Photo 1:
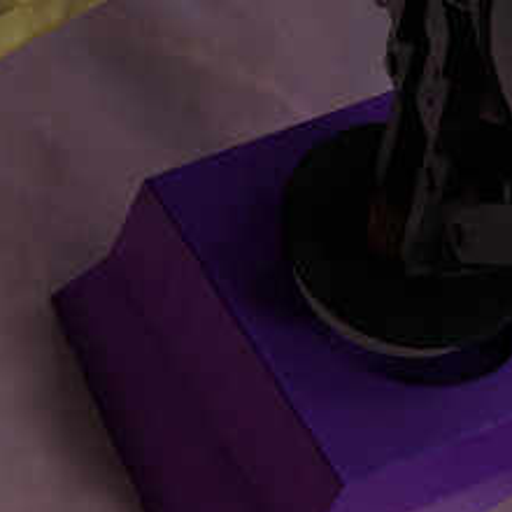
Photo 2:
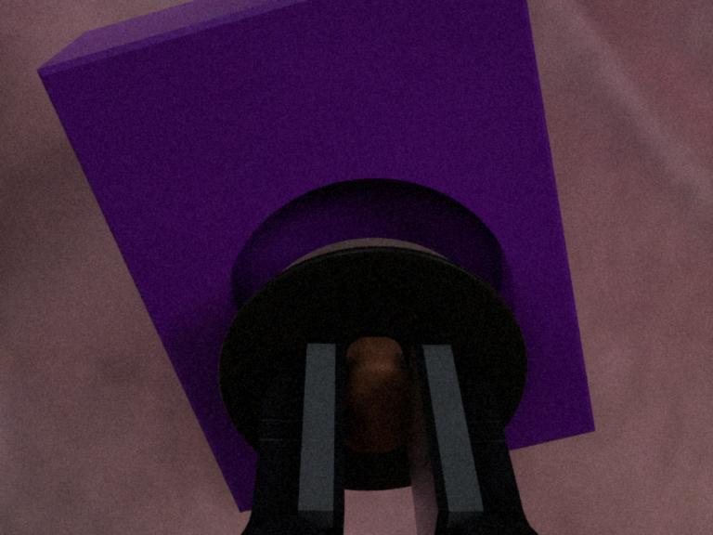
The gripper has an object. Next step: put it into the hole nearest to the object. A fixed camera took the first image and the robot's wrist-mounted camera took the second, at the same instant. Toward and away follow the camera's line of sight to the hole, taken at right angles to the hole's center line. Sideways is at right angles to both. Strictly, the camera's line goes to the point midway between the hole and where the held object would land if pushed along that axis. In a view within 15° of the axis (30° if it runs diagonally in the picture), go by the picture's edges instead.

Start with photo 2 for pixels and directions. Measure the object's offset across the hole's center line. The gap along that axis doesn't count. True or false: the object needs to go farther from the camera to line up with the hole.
False
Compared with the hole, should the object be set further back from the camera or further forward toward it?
Further forward
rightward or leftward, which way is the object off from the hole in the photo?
leftward
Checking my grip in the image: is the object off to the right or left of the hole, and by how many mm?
Left, 1 mm
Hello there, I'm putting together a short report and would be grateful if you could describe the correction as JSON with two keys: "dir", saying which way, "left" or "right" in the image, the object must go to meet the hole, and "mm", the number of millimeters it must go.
{"dir": "right", "mm": 1}
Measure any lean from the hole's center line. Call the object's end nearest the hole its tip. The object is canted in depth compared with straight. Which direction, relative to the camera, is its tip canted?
Toward the camera
